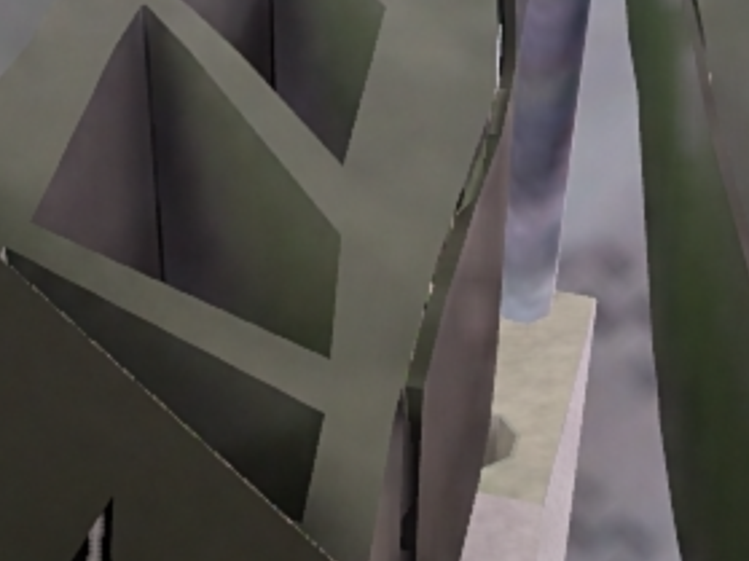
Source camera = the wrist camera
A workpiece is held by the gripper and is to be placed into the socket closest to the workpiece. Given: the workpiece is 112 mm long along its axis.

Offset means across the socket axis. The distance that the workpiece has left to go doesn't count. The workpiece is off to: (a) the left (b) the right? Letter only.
b

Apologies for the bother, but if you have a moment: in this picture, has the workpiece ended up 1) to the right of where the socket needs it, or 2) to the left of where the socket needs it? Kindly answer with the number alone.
1

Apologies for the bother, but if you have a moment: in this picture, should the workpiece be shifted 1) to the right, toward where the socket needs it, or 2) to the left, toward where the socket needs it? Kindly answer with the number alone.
2

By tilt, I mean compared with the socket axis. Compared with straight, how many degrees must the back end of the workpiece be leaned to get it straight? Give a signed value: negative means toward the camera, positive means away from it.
+4°

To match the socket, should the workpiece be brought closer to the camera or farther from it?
Farther
